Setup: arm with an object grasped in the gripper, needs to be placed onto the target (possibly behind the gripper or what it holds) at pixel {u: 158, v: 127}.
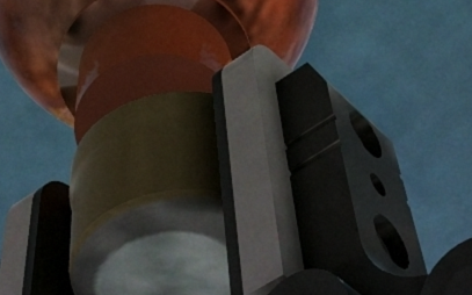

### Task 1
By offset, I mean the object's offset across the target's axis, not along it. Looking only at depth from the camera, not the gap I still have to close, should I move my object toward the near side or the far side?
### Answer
Toward the far side.
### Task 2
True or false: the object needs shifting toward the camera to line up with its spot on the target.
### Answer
False
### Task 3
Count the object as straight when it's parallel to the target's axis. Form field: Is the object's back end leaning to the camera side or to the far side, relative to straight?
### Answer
The back end leans 12° to the far side.
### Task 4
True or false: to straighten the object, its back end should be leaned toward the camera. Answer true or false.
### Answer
true
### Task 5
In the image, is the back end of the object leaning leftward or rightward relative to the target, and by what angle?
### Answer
Leftward, 2°
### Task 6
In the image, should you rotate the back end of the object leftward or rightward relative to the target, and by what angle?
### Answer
Rightward, 2°
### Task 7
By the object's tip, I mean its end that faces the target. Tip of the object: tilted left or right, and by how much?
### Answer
Right by 2°
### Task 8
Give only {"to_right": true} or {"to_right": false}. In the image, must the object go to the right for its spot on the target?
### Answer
{"to_right": false}
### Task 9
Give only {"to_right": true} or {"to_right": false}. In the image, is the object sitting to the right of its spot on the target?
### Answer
{"to_right": true}
